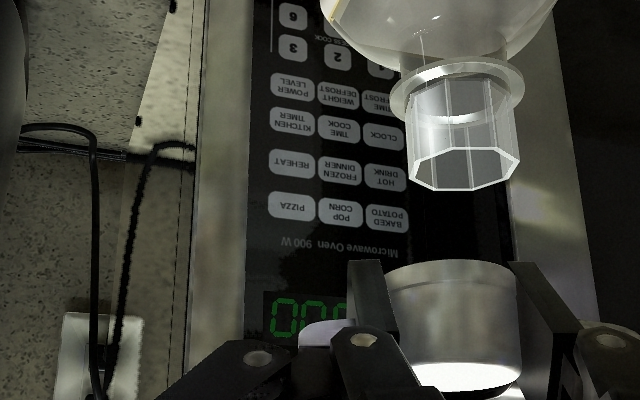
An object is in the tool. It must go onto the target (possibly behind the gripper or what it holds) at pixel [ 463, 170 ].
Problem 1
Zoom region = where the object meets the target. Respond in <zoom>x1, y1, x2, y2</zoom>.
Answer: <zoom>260, 50, 610, 400</zoom>
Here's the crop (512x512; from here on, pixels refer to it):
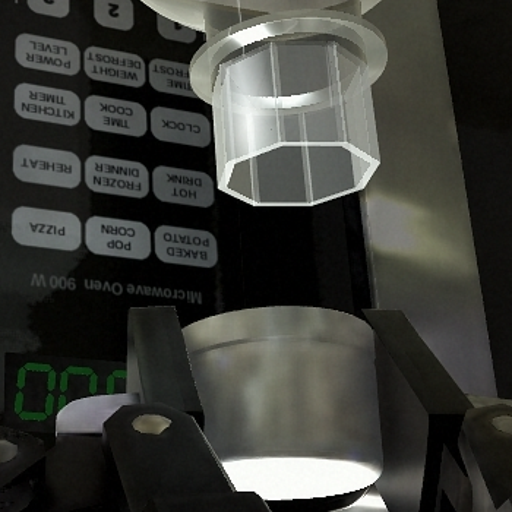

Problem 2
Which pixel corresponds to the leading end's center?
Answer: [269, 342]

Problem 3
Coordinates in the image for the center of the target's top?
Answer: [297, 176]

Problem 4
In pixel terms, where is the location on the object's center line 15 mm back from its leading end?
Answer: [276, 436]

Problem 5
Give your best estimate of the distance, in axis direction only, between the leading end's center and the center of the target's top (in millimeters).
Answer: 26.9 mm

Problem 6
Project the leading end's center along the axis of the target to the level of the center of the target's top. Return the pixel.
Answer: [257, 184]

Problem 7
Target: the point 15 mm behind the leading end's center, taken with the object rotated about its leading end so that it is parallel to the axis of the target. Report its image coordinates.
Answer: [276, 438]

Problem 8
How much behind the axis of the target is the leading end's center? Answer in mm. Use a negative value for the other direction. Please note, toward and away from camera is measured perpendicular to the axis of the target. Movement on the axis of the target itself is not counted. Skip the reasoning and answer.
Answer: 1.7

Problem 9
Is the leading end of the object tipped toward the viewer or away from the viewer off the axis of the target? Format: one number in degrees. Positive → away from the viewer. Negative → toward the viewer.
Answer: 4.3

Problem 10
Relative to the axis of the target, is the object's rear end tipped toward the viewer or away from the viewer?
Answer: Toward
